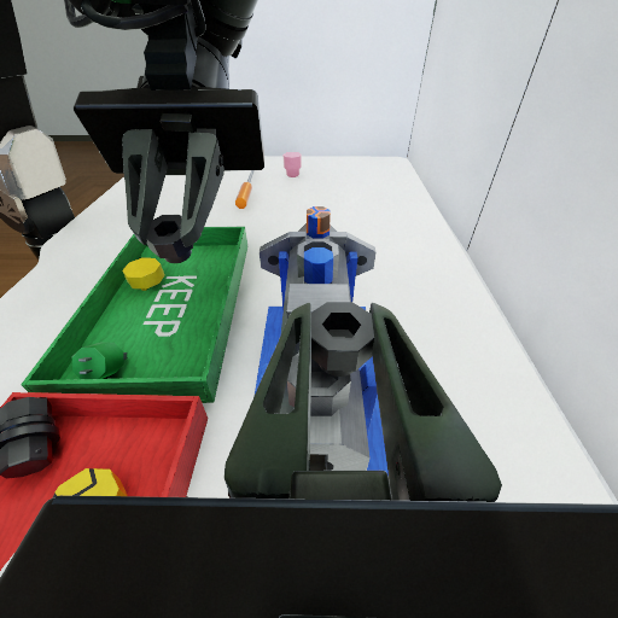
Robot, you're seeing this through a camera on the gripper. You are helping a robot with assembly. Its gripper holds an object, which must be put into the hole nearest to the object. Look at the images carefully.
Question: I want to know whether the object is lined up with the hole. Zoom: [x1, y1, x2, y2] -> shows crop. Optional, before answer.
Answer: [270, 290, 410, 430]
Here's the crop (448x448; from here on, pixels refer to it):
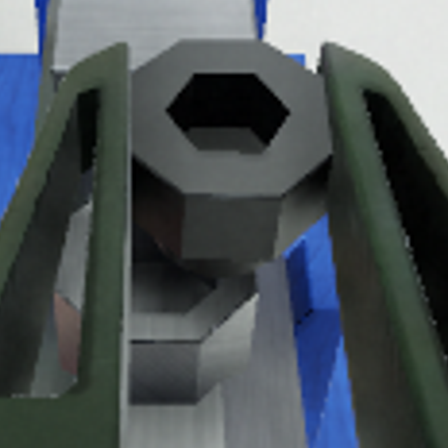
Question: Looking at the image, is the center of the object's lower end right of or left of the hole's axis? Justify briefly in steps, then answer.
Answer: Leading end at (217, 224), hole at (155, 255)
Gap along the axis ≈ 5.0 mm
Pushed straight in, it lands at (215, 248)
Its miss has a component of 59.5 px right
Scale that way ≈ 7.64 px/mm
Offset = 59.5 / 7.64 = 7.8 mm
Final answer: Right
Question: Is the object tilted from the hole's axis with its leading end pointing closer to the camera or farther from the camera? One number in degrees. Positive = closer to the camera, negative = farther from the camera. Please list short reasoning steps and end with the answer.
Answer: If it were straight, the object would be seen about 39° from end-on
It's seen about 38° from end-on
Its back end leans 39 - 38 = 1° closer to the camera, so its leading end points farther from the camera
Final answer: -1
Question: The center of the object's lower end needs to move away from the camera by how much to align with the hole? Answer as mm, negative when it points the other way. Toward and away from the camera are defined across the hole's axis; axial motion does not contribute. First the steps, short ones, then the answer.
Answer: Leading end at (217, 224), hole at (155, 255)
Gap along the axis ≈ 5.0 mm
Pushed straight in, it lands at (215, 248)
Its miss has a component of 11.5 px farther from the camera
Scale that way ≈ 6.14 px/mm
Offset = 11.5 / 6.14 = 1.9 mm
Final answer: -1.9
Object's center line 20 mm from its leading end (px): (227, 117)
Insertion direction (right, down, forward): [0.01, 0.74, 0.67]
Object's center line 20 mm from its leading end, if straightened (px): (226, 114)
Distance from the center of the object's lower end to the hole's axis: 8.0 mm
